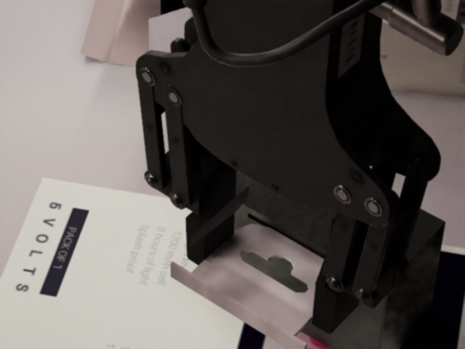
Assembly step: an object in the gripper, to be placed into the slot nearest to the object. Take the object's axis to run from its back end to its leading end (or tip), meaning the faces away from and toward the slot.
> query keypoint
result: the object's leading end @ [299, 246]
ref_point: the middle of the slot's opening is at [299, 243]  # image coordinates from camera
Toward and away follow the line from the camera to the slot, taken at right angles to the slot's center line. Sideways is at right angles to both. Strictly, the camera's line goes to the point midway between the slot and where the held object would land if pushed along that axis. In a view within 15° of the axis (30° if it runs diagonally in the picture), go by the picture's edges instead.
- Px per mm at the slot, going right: 3.1
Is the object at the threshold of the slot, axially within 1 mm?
Yes
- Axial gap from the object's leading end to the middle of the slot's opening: 0.06 cm
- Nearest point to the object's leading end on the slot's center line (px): [297, 244]
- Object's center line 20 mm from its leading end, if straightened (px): [262, 283]
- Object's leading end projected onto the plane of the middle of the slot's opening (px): [300, 245]
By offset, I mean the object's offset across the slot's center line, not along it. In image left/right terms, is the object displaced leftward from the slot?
No
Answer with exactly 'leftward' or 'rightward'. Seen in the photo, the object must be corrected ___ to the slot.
leftward
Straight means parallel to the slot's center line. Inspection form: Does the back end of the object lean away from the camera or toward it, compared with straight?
The back end leans 2° away from the camera.
